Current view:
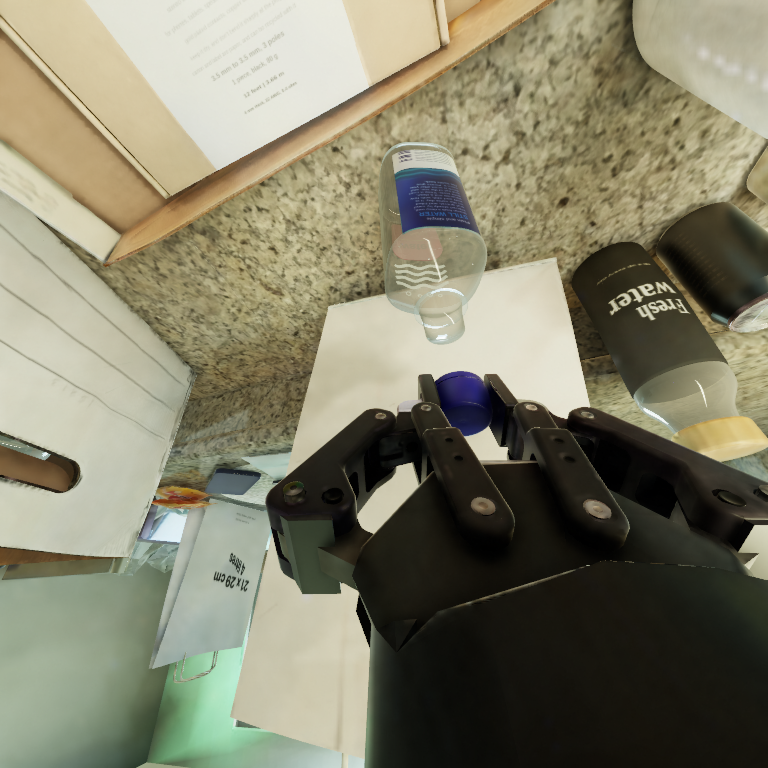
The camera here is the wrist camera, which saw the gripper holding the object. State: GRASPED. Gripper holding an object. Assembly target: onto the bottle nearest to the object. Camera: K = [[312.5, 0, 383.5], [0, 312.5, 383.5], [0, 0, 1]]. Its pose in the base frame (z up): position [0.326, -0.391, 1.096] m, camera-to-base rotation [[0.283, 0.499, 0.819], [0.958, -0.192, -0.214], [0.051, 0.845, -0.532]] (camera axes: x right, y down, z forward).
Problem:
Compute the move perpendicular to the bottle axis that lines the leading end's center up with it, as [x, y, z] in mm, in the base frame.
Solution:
[-3.7, -0.1, 0.0]
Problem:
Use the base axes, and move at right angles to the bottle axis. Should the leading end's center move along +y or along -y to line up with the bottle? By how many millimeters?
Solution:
0 mm
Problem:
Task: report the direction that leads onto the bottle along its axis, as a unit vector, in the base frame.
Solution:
[0.00, 0.00, -1.00]
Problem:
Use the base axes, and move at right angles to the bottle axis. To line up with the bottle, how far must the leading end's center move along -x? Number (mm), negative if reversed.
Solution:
4
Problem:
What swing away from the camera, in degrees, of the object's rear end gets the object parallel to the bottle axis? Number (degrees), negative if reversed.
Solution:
12
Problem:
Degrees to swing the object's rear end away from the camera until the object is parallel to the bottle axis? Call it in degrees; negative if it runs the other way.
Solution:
12
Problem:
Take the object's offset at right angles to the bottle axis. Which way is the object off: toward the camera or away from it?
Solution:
Away from the camera, 4 mm.
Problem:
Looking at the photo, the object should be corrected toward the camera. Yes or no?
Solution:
Yes
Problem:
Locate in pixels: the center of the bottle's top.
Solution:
(445, 332)
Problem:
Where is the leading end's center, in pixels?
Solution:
(457, 389)
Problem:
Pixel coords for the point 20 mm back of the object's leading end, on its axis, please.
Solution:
(462, 419)
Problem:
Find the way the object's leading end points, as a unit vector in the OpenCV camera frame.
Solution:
[0.02, -0.72, 0.69]
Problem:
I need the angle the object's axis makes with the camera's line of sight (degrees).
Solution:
48 degrees
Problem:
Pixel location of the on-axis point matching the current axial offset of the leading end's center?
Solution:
(456, 385)
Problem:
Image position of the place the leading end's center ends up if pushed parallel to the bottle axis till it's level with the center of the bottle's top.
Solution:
(446, 336)
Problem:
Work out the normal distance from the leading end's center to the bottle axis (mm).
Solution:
4 mm
